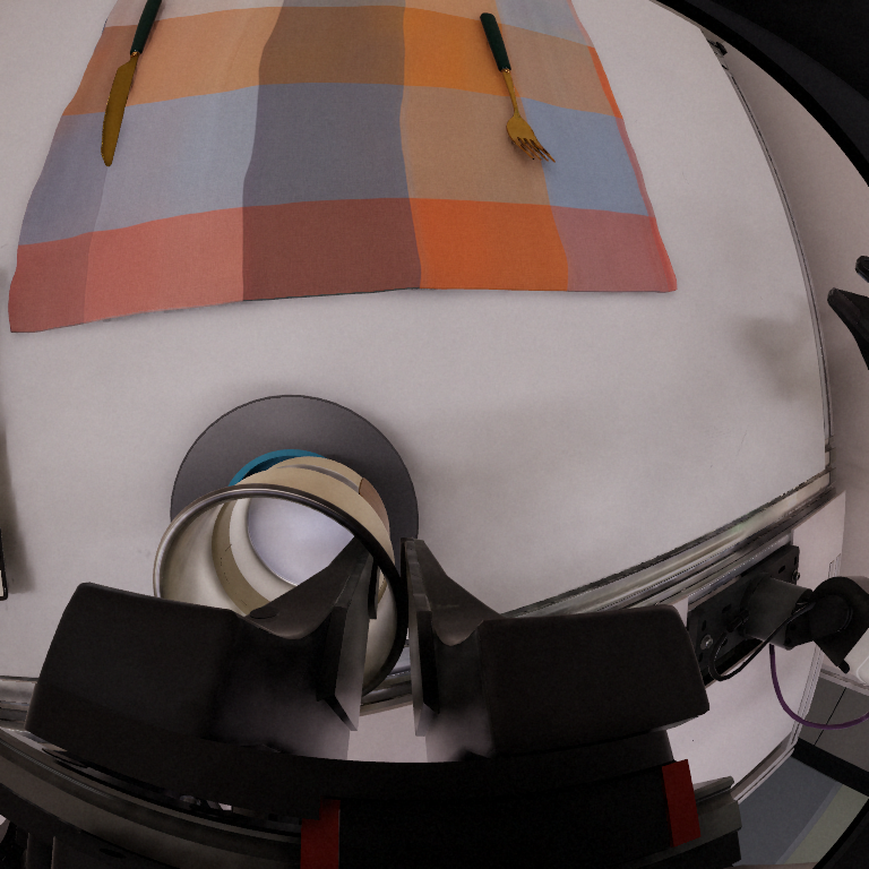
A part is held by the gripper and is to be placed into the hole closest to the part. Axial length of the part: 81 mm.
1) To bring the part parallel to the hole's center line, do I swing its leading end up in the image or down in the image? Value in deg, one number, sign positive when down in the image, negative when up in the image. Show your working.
Leading end at (313, 527)
50 mm back along its center line: (292, 573)
If it were straight, that would be at (315, 557)
The difference has a component of 15.4 px down in the image
At about 2.69 px/mm, that's 15.4 / 2.69 = 5.7 mm
Its back end leans asin(5.7 / 50) = 7° that way, so its leading end points up in the image
Answer: 7

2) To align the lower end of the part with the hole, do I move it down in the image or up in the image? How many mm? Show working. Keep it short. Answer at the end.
Leading end at (313, 527), hole at (293, 525)
Gap along the axis ≈ 14.1 mm
Pushed straight in, it lands at (313, 520)
Its miss has a component of 4.4 px up in the image
Scale that way ≈ 1.98 px/mm
Offset = 4.4 / 1.98 = 2.2 mm
Answer: Down, 2.2 mm

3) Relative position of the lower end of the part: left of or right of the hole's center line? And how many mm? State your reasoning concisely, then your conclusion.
Leading end at (313, 527), hole at (293, 525)
Gap along the axis ≈ 14.1 mm
Pushed straight in, it lands at (313, 520)
Its miss has a component of 20.8 px right
Scale that way ≈ 2.01 px/mm
Offset = 20.8 / 2.01 = 10.3 mm
Answer: Right, 10.3 mm

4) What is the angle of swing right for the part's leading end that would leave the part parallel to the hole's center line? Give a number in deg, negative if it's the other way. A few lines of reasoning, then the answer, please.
Leading end at (313, 527)
50 mm back along its center line: (292, 573)
If it were straight, that would be at (315, 557)
The difference has a component of 24.5 px left
At about 2.81 px/mm, that's 24.5 / 2.81 = 8.7 mm
Its back end leans asin(8.7 / 50) = 10° that way, so its leading end points right
Answer: -10
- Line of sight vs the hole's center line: 13°
